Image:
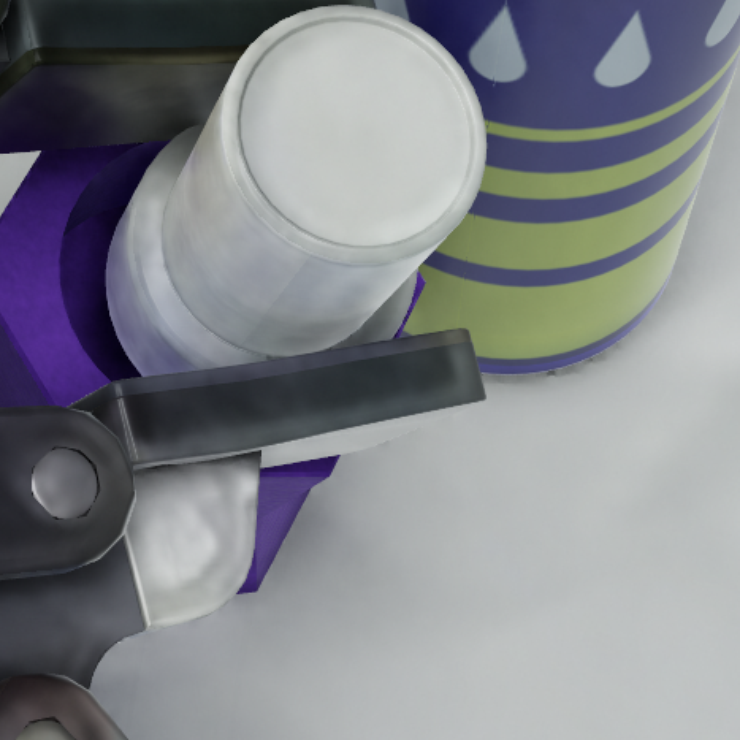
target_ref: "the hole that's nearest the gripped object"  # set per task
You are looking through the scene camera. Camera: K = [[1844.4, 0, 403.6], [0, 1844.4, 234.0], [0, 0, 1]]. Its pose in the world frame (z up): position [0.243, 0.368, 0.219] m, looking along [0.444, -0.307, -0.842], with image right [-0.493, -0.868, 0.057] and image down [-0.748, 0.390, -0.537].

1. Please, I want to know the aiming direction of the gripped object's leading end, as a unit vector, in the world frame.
[0.33, 0.05, -0.94]

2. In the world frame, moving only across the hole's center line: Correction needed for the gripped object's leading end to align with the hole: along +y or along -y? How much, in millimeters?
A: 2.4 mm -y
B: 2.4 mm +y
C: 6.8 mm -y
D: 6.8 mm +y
B

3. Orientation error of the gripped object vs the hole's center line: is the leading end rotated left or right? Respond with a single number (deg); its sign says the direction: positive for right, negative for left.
+4

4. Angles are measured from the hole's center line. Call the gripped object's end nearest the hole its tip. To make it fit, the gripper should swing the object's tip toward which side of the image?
Left

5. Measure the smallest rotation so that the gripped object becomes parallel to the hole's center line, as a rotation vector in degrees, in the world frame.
[4, -1, 1]

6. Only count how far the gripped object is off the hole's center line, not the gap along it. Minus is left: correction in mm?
-3.5 mm

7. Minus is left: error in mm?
3.5 mm

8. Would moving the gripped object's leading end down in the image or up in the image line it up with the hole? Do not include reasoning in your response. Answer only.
Up

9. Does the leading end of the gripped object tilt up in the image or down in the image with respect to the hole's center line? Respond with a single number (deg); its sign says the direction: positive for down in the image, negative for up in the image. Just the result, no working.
-2

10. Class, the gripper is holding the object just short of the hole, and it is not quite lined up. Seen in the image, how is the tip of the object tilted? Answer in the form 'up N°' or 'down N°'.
up 2°
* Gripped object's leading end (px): (248, 285)
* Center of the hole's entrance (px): (208, 274)
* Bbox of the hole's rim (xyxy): [59, 134, 349, 421]
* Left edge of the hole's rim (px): (57, 259)
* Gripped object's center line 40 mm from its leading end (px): (339, 160)
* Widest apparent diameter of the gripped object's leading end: 286 px
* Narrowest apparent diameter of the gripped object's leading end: 271 px
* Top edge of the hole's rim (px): (212, 134)
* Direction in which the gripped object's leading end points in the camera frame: [-0.26, 0.28, 0.92]
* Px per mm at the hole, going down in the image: 9.4
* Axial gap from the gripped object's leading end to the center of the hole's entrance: 2.6 mm
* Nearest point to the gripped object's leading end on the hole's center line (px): (214, 267)
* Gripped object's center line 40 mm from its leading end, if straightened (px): (374, 150)
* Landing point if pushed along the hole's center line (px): (241, 292)
